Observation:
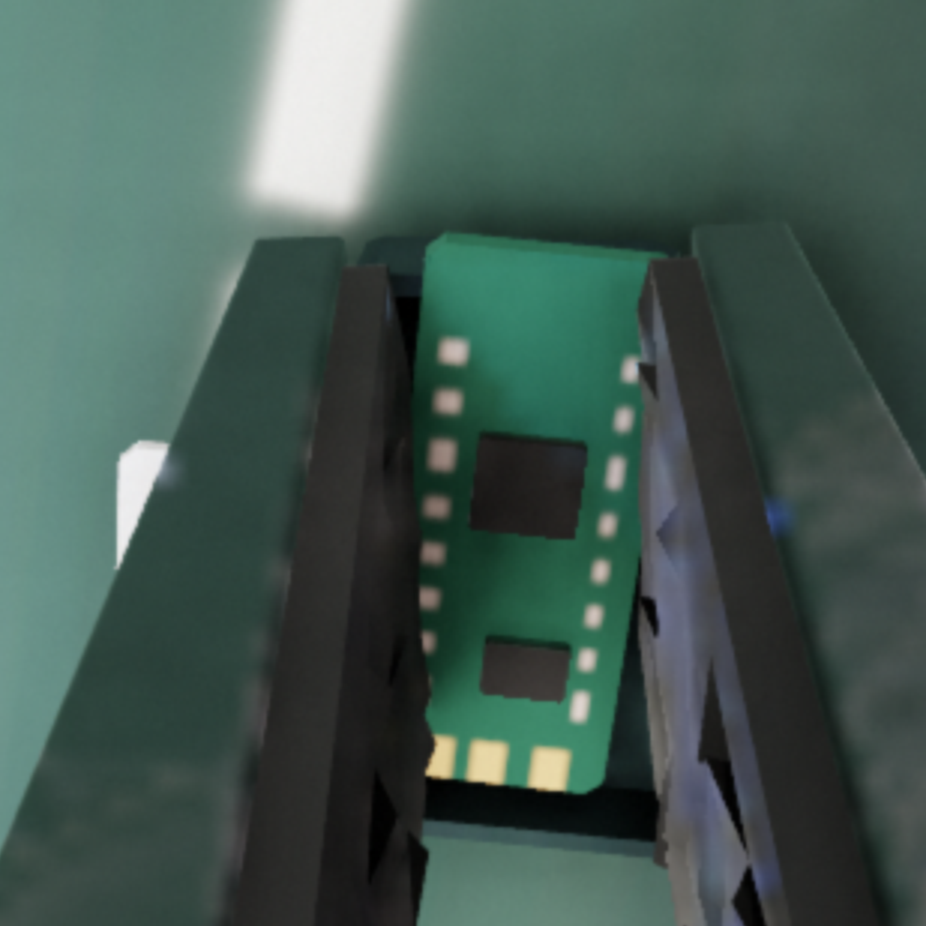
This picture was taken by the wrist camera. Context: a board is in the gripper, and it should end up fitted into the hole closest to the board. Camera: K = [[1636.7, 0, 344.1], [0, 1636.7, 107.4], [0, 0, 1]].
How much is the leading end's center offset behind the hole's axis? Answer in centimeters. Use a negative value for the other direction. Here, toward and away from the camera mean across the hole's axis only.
-0.4
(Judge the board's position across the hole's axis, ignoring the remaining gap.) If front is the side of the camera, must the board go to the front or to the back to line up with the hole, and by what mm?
To the back, 4 mm.
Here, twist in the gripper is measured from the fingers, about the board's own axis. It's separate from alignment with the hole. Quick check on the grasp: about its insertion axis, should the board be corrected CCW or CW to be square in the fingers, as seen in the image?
CCW
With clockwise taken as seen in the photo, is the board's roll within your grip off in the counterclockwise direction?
No
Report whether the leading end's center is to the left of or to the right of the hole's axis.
Left
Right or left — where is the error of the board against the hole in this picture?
Left
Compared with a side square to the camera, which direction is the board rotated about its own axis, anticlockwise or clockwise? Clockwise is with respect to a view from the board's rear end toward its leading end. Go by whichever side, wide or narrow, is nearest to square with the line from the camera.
Clockwise
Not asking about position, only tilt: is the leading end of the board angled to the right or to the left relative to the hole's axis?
Left
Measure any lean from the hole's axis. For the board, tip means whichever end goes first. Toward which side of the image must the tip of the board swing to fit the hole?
Right
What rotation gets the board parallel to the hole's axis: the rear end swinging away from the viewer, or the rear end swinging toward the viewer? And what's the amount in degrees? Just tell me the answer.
3° away
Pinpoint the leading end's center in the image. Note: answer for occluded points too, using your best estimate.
(519, 521)
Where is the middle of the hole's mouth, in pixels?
(523, 582)
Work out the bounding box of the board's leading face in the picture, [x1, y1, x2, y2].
[376, 229, 683, 777]
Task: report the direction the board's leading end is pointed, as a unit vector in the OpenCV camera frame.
[0.08, -0.35, 0.93]
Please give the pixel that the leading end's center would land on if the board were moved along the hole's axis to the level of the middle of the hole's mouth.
(522, 503)
